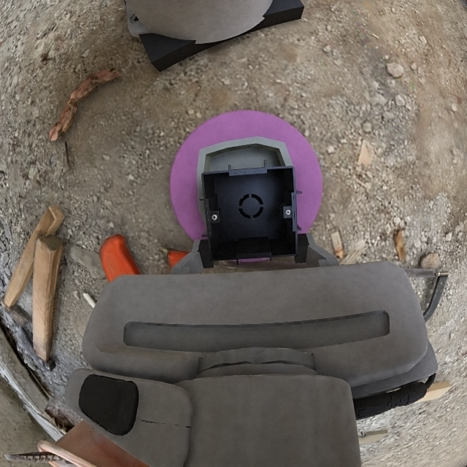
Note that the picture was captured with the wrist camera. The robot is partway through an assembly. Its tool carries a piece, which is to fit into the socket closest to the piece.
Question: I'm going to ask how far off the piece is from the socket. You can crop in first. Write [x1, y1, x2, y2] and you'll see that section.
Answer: [140, 60, 380, 300]
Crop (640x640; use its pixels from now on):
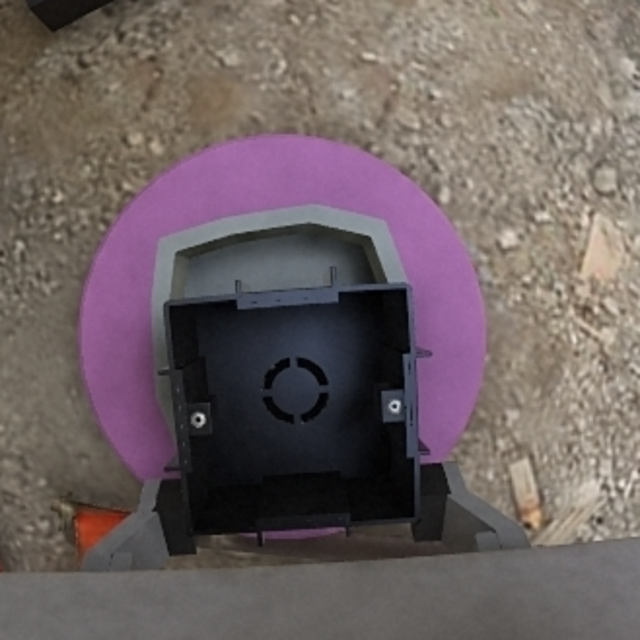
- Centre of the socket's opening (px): (280, 339)
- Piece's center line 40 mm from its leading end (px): (295, 410)
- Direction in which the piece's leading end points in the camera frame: [0.07, -0.24, 0.97]
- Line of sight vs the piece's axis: 8°
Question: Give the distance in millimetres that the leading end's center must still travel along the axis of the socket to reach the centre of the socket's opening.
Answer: Can't tell exactly when looking along the axis: about 0 to 6 mm. A side view would settle it.
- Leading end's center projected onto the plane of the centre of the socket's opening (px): (295, 389)
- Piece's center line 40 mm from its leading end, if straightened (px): (294, 409)
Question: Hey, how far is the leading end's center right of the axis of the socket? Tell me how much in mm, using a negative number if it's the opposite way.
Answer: 5.1
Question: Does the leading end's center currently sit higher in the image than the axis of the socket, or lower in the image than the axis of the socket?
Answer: Lower
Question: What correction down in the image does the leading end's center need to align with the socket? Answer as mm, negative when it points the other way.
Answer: -16.6
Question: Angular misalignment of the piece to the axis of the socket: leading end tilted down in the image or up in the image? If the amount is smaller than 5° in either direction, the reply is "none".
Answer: none
